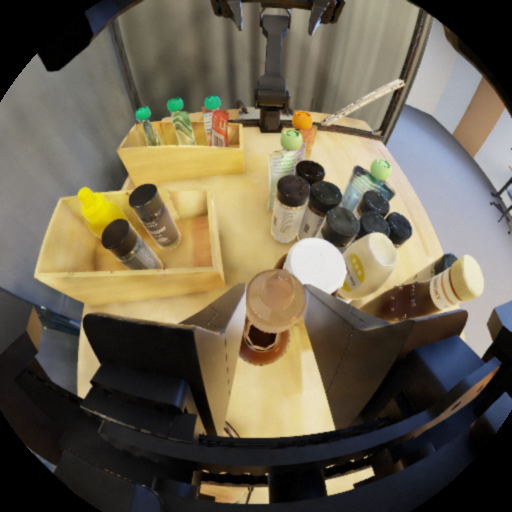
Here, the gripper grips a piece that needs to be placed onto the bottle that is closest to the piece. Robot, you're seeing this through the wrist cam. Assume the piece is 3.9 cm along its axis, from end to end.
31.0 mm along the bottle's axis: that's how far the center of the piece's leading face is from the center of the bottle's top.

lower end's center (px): (272, 306)
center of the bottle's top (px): (263, 332)
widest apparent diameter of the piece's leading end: 55 px
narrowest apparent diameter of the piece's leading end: 52 px
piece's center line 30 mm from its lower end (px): (280, 283)
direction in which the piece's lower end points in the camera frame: [-0.03, 0.53, 0.85]
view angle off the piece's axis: 19.1°
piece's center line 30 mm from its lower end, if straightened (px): (279, 290)
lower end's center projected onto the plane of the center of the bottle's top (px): (268, 316)
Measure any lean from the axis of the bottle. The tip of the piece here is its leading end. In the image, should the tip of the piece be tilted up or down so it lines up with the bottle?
up
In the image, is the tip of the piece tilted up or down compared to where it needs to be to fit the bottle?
down
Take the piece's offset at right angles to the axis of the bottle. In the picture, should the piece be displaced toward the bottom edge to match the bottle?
Yes
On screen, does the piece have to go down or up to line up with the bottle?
Down
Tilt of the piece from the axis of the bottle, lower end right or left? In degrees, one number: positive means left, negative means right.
1.3
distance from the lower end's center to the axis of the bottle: 1.19 cm
